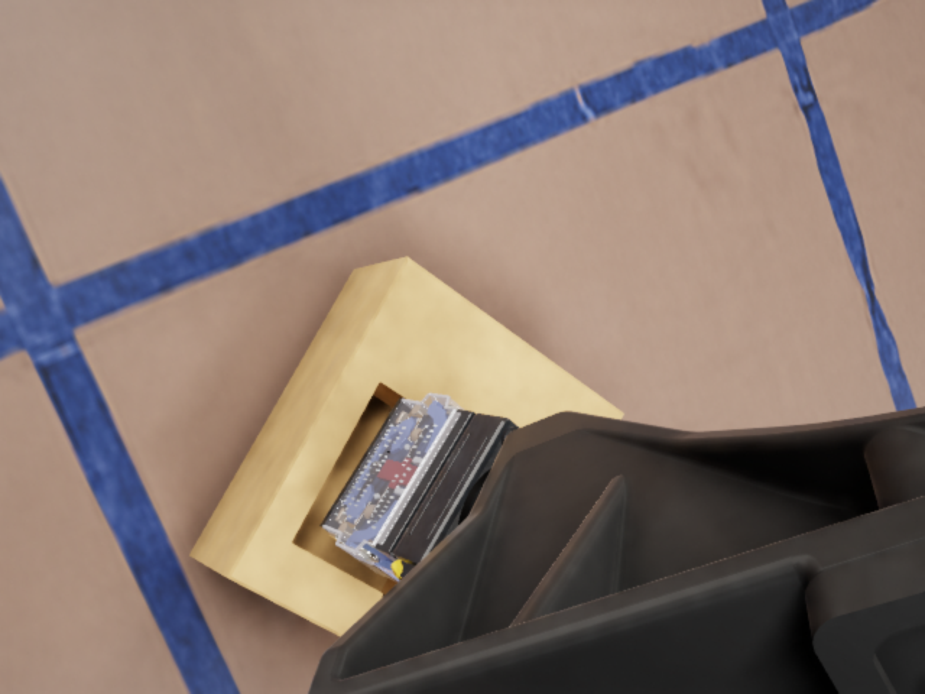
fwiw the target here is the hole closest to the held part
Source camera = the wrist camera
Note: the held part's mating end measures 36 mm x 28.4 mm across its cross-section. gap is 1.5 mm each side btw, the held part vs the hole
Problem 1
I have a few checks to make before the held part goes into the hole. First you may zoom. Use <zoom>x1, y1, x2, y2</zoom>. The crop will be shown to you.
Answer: <zoom>150, 224, 620, 694</zoom>
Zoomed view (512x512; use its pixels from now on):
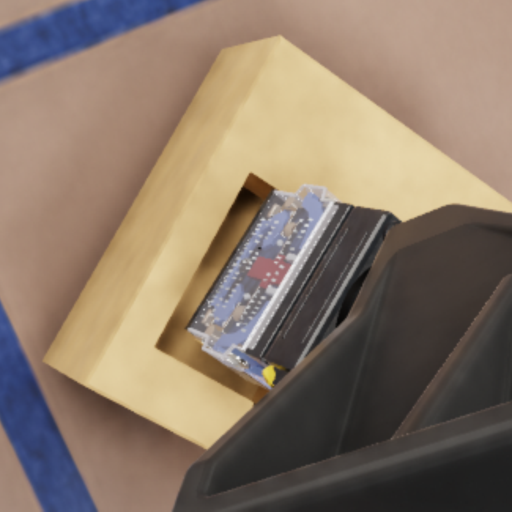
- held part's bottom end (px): (278,295)
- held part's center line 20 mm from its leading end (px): (336,312)
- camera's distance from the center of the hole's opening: 23.1 cm
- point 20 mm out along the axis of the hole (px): (311,305)
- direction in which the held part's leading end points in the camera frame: [-0.56, -0.04, 0.82]
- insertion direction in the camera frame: [-0.48, 0.03, 0.88]
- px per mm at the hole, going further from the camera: 4.5
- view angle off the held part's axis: 33°
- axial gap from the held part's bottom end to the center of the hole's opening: 5.5 mm
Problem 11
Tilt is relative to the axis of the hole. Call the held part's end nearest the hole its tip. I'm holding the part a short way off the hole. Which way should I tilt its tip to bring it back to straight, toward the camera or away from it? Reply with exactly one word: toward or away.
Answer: away
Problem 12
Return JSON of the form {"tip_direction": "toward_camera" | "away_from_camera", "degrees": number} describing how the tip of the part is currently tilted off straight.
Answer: {"tip_direction": "toward_camera", "degrees": 7}
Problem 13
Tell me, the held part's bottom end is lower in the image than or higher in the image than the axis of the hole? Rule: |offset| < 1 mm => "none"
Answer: none
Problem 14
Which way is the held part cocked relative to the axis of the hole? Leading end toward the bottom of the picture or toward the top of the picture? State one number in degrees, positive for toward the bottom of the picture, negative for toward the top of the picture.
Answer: -2
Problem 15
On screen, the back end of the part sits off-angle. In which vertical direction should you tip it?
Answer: Up
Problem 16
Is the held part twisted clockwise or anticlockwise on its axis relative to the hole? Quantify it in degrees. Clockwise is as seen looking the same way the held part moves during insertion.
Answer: clockwise, 4°
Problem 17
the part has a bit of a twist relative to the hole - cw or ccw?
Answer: cw
